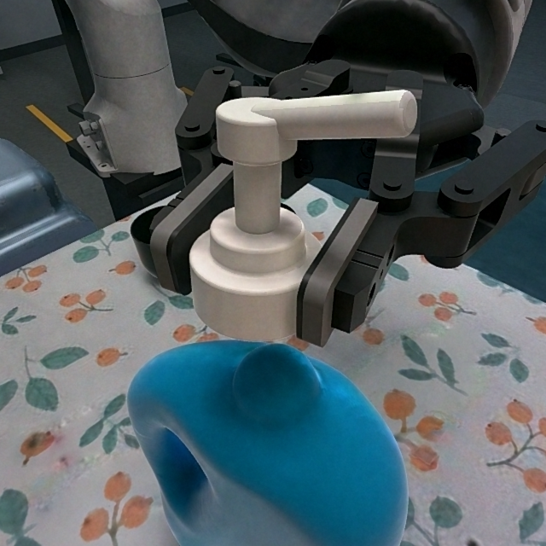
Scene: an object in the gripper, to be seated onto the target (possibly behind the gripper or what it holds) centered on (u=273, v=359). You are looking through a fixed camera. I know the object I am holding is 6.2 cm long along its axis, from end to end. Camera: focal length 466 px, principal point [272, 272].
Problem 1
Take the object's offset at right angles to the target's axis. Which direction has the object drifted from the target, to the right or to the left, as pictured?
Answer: It has drifted to the left.
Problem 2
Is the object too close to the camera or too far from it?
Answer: Too close
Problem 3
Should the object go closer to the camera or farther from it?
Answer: Farther
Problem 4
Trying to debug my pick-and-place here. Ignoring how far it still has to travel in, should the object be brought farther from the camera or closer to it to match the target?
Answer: Farther
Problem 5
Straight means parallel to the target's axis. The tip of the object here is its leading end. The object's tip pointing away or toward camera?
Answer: toward
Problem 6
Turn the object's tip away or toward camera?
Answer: away
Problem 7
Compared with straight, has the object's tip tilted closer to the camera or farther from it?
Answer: Closer to the camera.
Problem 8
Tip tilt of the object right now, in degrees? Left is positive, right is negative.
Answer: +4°
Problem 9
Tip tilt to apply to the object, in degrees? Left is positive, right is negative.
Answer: -4°
